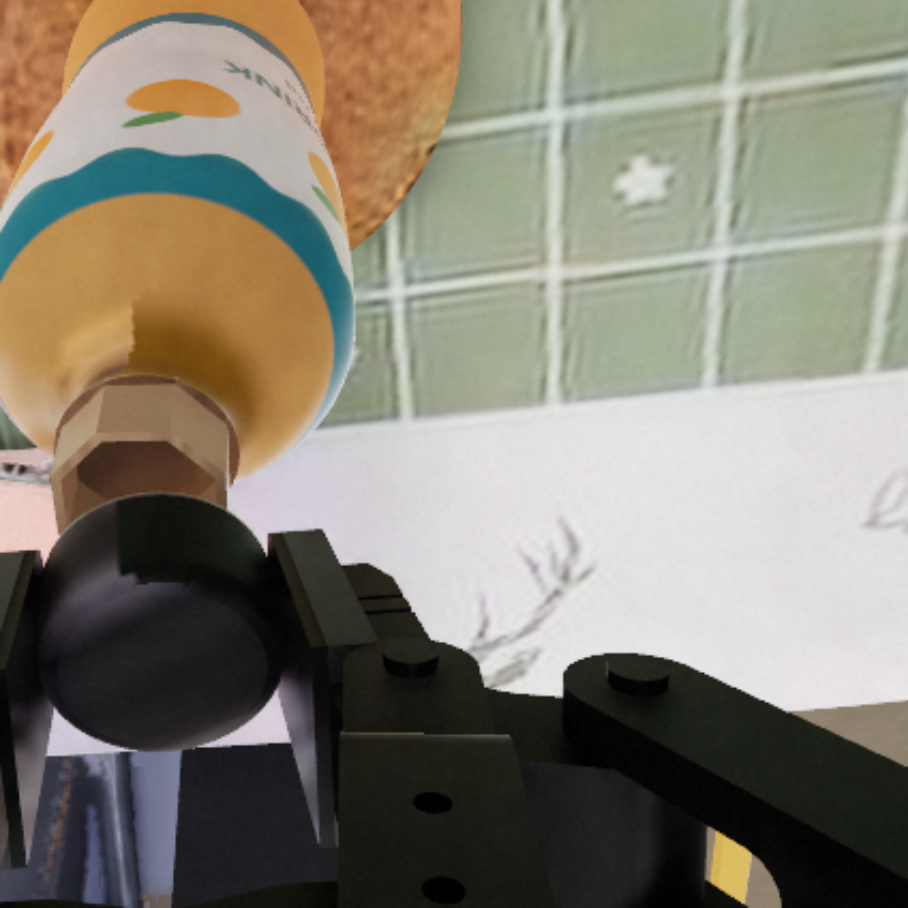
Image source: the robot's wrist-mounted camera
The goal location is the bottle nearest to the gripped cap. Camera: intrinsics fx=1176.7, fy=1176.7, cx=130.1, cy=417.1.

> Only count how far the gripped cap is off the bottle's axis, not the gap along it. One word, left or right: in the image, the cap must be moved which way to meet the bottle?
left

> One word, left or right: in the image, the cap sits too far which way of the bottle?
right

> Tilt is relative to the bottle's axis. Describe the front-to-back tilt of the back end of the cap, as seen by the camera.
Leaning toward the camera

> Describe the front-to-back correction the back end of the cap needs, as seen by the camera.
Leaning away from the camera

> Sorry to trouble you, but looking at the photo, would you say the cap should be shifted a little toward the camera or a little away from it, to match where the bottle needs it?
toward

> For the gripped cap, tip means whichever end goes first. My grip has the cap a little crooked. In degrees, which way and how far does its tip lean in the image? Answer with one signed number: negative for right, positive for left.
6°
